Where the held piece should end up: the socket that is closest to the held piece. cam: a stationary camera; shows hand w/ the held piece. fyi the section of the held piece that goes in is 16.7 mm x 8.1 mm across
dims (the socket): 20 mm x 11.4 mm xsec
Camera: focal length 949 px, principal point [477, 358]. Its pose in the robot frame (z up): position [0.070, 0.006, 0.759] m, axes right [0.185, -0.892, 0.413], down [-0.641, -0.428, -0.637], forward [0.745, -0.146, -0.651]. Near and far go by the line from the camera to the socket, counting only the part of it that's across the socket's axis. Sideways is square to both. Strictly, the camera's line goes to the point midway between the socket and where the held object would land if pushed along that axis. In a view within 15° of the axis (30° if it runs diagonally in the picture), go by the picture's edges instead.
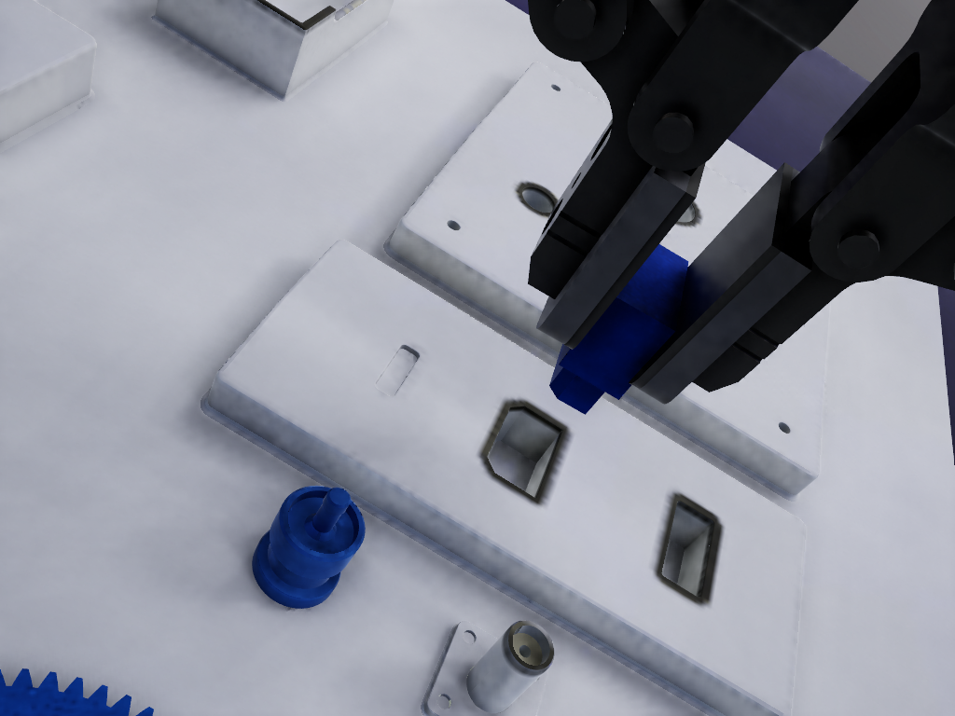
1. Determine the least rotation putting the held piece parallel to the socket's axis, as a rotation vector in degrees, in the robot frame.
[-1, 0, 0]

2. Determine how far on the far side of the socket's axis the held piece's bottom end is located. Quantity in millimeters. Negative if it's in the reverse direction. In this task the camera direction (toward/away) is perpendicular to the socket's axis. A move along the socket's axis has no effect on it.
2

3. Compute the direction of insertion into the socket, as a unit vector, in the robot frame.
[0.00, 0.00, -1.00]

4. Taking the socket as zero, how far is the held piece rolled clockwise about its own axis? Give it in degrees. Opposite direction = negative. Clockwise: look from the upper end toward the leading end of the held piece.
-4

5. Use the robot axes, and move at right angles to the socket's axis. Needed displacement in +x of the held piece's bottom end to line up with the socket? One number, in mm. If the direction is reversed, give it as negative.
-3

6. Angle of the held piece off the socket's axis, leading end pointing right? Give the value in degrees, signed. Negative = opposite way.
-1

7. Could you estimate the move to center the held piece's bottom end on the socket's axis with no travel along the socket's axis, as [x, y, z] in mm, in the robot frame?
[-2.6, 0.0, 0.0]

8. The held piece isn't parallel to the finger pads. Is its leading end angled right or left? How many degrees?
right, 1°

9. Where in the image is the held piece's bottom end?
[574, 374]

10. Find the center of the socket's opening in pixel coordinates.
[524, 446]

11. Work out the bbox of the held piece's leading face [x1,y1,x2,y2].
[549, 342, 599, 414]

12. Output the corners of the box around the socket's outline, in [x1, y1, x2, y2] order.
[488, 406, 561, 497]

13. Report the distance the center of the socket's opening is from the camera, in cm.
18.2 cm

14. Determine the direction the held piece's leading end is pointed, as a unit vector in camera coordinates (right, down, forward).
[-0.42, 0.63, 0.65]

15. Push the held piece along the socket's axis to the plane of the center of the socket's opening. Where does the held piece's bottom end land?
[526, 437]

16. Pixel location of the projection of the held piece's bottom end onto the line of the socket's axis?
[573, 384]
